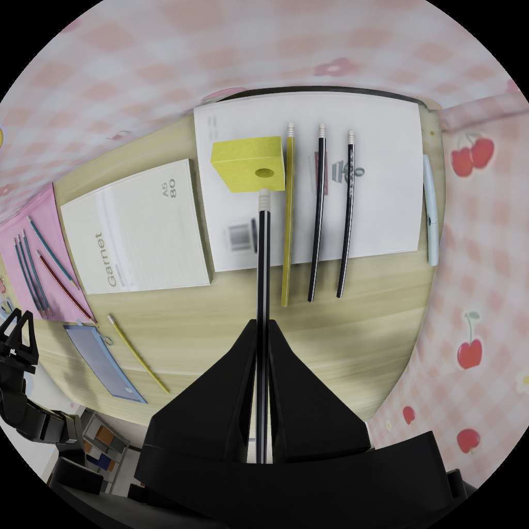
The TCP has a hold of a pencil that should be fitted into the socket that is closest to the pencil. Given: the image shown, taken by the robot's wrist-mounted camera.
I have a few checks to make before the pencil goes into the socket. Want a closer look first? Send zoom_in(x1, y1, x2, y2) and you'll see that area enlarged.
zoom_in(200, 130, 300, 230)
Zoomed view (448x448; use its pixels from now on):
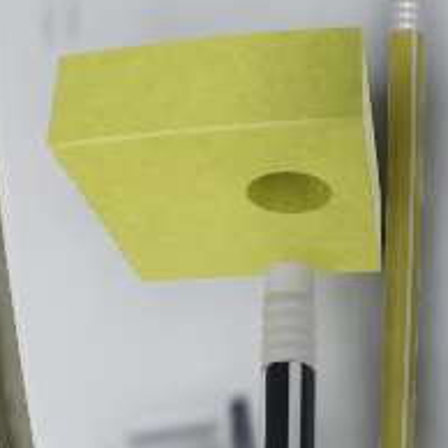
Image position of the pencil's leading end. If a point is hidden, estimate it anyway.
(290, 270)
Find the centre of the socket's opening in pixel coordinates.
(289, 193)
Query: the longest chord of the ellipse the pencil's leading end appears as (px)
49 px
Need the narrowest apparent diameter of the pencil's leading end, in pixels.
24 px
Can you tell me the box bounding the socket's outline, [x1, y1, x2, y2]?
[246, 171, 332, 213]
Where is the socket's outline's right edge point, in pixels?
(332, 194)
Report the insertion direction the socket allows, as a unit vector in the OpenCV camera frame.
[0.02, -1.00, 0.09]
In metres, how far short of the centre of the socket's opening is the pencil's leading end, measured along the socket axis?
0.012 m
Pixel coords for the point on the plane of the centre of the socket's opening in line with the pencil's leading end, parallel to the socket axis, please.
(291, 194)
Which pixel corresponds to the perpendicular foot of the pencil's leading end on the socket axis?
(287, 269)
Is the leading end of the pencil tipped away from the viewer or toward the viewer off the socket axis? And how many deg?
Away, 4.2 degrees
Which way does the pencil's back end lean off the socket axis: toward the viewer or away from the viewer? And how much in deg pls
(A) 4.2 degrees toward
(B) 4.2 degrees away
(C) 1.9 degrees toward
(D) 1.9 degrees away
A
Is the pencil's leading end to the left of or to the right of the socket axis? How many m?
0.000 m
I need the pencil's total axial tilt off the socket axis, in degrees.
4.2 degrees
